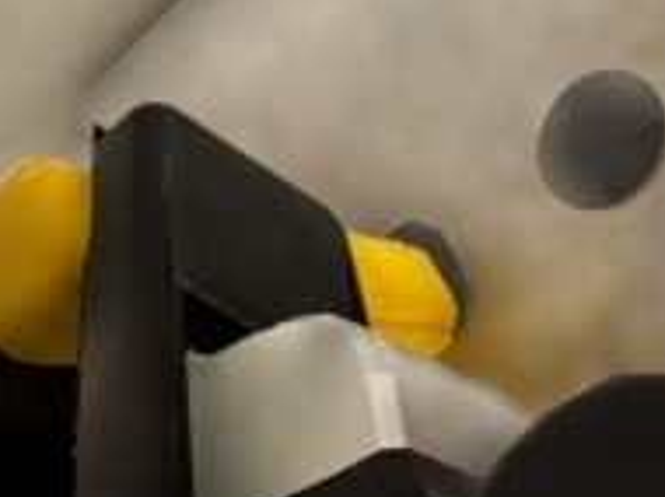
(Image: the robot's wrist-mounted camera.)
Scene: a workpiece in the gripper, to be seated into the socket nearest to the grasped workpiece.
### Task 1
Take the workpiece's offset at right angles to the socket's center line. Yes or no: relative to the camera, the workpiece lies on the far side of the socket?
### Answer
No
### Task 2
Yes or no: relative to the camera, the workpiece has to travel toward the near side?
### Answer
No
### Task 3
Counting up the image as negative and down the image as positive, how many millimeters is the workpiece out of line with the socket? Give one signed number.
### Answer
+1.4 mm
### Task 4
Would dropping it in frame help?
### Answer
No
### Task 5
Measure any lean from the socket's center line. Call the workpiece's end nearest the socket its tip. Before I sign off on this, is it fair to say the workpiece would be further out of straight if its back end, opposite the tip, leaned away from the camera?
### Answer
No
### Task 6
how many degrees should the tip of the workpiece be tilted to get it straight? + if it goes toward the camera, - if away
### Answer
+7°
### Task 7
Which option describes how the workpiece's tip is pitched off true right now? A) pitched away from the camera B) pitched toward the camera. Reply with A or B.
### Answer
A
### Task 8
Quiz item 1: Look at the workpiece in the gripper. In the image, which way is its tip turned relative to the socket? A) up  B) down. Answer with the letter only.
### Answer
A
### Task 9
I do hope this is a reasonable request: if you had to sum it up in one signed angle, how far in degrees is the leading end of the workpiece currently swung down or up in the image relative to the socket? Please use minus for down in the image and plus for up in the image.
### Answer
+5°
